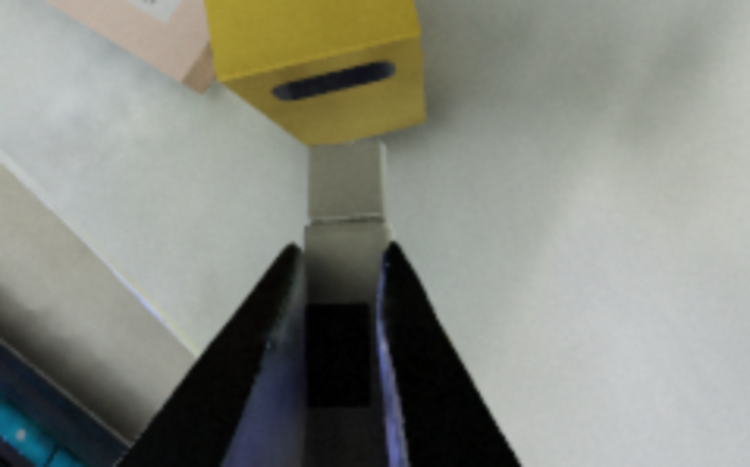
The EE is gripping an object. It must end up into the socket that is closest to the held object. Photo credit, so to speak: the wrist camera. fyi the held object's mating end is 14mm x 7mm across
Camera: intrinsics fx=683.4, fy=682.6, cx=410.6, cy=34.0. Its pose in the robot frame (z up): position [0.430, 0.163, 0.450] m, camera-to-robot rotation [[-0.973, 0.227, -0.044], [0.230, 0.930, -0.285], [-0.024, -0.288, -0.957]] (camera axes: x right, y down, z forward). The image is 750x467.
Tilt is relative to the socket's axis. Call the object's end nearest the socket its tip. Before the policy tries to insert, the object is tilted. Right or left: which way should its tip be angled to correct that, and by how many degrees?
Left, 11 degrees
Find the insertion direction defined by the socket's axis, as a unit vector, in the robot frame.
[0.00, -1.00, 0.00]
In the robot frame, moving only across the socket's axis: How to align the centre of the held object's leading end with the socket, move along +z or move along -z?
-z
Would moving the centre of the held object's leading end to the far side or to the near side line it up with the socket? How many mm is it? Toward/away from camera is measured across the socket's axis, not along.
Unclear from this view: probably between 1 mm to the near side and 9 mm to the far side. A closer look or another angle would help.
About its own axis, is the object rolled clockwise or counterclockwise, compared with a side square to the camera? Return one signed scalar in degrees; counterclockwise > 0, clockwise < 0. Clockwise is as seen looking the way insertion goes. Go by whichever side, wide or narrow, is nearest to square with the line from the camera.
14
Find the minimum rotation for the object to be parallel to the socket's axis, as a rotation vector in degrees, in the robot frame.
[-2, 0, 11]
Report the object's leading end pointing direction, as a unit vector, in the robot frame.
[-0.19, -0.98, -0.04]
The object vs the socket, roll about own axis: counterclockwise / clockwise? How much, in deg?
7° counterclockwise
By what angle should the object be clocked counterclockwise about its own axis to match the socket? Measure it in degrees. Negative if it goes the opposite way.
-7
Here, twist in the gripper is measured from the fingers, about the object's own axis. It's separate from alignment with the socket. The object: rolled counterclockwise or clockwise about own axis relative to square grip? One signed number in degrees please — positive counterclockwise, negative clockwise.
8
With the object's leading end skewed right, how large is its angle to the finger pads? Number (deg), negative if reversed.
0
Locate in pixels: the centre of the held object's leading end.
(347, 144)
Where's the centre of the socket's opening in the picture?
(335, 81)
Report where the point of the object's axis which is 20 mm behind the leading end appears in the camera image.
(348, 273)
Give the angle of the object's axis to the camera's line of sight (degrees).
80
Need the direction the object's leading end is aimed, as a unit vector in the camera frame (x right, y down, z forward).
[-0.04, -0.94, 0.33]
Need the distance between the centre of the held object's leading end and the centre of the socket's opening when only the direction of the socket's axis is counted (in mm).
12
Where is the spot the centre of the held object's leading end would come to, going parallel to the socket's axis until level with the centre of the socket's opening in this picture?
(332, 74)
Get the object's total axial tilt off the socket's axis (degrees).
11
